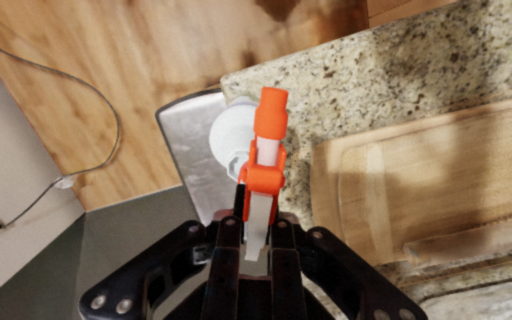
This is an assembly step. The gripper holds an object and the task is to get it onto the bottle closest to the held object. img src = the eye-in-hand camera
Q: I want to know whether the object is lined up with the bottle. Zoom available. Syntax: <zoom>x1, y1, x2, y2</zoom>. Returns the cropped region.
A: <zoom>210, 140, 330, 260</zoom>
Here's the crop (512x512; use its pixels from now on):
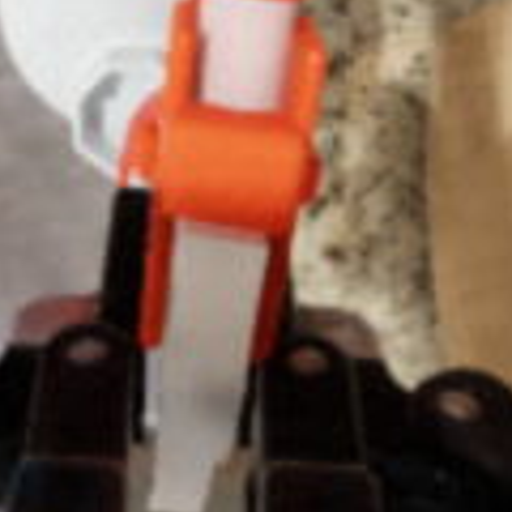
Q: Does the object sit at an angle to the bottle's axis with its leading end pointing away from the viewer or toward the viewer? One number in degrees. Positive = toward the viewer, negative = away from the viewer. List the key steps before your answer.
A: If it were straight, the object would be seen about 25° from end-on
It's seen about 25° from end-on
Its rear end leans 25 - 25 = 0°
So: 0
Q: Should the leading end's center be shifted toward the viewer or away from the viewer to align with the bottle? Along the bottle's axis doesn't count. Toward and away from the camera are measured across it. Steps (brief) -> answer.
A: Leading end at [205, 152], bottle at [135, 122]
Gap along the axis ≈ 8.0 mm
Pushed straight on, it lands at [204, 136]
Its miss has a component of 12.9 px away from the viewer
Scale that way ≈ 4.43 px/mm
Offset = 12.9 / 4.43 = 2.9 mm
So: Toward
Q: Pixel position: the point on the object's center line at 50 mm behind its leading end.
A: [201, 285]
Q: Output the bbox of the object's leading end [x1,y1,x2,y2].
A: [123, 75, 287, 224]
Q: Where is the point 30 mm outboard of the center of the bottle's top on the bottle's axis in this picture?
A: [128, 186]
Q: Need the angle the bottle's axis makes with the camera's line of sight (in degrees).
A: 23 degrees
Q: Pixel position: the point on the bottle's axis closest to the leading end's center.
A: [133, 137]
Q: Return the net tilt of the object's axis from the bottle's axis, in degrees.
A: 2 degrees
